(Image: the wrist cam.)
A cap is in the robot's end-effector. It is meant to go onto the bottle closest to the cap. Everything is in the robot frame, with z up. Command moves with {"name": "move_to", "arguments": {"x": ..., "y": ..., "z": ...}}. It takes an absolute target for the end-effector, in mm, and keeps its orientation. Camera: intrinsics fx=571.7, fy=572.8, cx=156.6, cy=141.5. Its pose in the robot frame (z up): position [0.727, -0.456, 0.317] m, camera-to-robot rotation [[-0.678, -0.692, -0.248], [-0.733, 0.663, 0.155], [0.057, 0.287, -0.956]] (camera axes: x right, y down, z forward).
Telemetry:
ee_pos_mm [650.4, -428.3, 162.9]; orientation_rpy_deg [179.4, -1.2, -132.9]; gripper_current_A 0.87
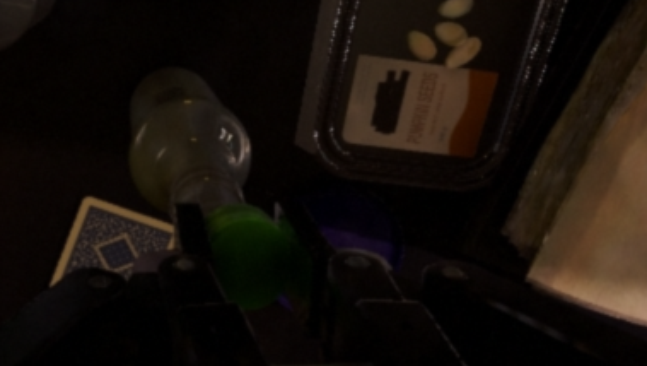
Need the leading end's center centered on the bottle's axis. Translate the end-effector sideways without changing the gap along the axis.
{"name": "move_to", "arguments": {"x": 655.9, "y": -425.9, "z": 162.9}}
